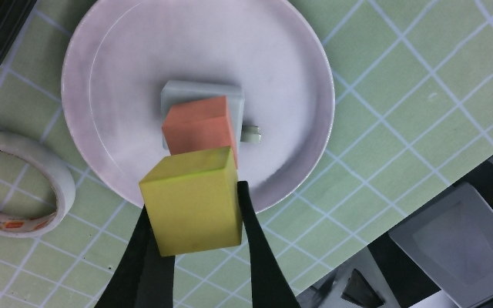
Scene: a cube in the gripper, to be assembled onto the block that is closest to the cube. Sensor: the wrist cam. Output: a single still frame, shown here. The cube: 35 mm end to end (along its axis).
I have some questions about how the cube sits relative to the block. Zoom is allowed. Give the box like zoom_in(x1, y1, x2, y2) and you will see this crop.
zoom_in(100, 50, 300, 250)
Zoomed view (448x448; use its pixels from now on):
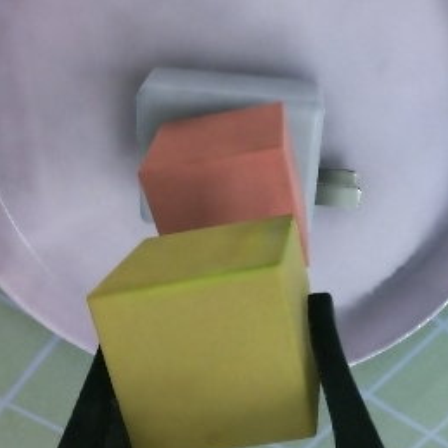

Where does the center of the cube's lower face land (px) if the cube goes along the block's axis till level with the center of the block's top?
(241, 248)

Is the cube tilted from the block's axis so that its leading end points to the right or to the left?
Right

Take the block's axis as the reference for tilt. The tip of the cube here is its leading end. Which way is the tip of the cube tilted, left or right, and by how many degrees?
Right, 6.3 degrees

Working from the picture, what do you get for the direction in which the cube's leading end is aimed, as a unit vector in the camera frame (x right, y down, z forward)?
[0.02, -0.28, 0.96]

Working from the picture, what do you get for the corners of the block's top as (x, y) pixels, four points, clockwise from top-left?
(135, 172), (282, 145), (310, 269), (177, 292)

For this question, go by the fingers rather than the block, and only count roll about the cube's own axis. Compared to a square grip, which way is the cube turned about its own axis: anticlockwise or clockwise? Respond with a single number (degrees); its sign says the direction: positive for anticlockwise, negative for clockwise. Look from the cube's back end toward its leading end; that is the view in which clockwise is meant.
2.9

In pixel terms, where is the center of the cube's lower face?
(235, 296)

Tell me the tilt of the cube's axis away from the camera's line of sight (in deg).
23.2

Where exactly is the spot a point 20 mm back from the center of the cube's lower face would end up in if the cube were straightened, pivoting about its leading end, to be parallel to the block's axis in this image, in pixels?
(228, 352)

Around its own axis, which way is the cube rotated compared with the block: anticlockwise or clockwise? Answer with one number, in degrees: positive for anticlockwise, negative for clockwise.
0.4

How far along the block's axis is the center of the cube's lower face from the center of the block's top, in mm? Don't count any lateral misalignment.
21.6 mm

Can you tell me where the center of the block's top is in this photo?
(227, 223)

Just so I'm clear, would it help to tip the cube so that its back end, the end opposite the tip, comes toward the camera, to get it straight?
No

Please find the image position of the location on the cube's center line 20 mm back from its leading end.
(219, 333)

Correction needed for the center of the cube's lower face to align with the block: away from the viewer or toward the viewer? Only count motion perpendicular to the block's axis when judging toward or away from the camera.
Toward
